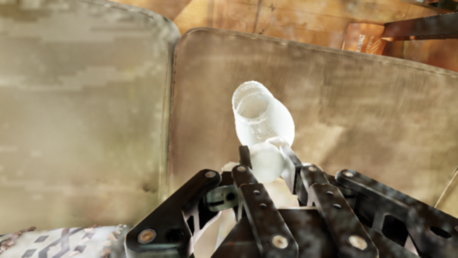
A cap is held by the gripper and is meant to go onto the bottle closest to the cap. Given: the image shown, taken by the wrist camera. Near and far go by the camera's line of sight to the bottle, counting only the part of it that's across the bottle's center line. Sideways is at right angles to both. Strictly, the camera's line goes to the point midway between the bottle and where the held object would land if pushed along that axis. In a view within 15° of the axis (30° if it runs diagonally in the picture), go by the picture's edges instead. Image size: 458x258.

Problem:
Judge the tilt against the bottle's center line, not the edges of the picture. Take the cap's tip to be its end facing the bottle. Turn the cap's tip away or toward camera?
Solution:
toward
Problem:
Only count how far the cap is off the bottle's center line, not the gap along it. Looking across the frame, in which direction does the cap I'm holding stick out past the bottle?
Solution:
To the left.
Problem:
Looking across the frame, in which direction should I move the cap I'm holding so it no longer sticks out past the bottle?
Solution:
To the right.
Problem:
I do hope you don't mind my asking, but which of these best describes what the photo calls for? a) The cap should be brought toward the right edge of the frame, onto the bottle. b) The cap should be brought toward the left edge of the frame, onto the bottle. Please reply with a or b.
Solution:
a
